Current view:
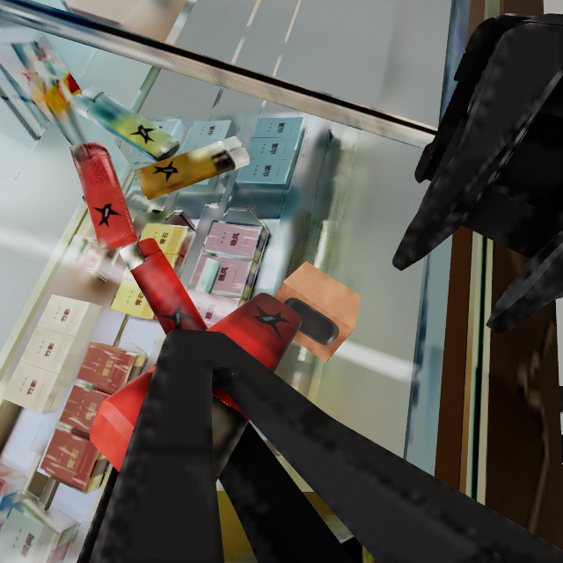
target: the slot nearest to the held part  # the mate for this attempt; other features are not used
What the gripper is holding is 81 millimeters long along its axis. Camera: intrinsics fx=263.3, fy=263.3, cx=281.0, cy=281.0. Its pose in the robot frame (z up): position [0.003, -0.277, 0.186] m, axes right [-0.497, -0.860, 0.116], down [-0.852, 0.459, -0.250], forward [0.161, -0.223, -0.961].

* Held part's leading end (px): (278, 311)
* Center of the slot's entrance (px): (308, 321)
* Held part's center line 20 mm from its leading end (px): (263, 327)
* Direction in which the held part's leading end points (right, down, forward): [0.26, -0.20, 0.94]
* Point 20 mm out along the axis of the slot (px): (296, 342)
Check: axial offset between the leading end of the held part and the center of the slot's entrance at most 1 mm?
No
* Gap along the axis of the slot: 14.8 mm
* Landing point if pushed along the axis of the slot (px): (289, 298)
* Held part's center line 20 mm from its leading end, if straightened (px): (259, 332)
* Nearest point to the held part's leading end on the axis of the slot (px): (300, 336)
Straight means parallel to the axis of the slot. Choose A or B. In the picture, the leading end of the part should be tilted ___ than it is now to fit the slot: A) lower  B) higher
B
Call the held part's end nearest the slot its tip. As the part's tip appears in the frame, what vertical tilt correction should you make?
Tip tilted up
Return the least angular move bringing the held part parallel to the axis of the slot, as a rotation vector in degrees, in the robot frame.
[-8, -3, 0]
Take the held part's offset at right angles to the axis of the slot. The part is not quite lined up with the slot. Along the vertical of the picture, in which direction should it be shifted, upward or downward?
Downward
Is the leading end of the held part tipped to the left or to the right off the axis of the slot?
Left
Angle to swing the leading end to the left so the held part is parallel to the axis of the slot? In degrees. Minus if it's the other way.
-5.0
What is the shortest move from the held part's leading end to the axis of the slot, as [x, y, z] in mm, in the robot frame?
[-14.4, -3.3, -1.7]
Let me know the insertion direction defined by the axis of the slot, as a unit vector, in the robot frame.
[0.23, -0.64, -0.74]
